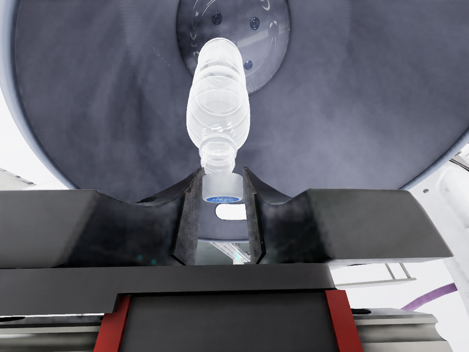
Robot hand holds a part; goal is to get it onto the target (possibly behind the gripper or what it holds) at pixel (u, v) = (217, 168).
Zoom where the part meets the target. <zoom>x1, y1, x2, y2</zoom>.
<zoom>180, 110, 280, 210</zoom>
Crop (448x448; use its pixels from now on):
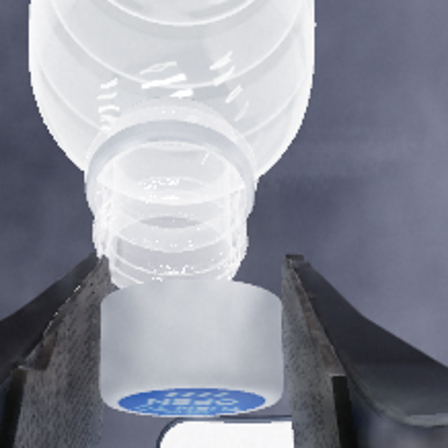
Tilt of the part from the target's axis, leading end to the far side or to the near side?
near side
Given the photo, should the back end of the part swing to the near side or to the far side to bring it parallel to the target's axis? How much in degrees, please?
near side, 20°
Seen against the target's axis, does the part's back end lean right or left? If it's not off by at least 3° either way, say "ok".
ok
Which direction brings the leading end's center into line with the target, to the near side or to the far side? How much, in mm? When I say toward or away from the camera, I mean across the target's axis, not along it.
near side, 3.5 mm
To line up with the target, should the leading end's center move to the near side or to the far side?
near side
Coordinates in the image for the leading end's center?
(191, 308)
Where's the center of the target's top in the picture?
(169, 260)
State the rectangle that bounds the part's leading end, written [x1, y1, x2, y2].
[100, 277, 281, 332]
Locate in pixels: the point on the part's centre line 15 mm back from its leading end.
(192, 394)
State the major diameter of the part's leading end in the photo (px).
181 px
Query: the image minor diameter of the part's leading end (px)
55 px
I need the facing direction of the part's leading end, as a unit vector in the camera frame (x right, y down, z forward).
[-0.03, -0.95, 0.31]
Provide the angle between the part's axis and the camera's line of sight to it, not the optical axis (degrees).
72°
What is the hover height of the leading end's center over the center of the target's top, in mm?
7.7 mm
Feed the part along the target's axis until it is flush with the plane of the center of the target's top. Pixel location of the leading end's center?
(191, 273)
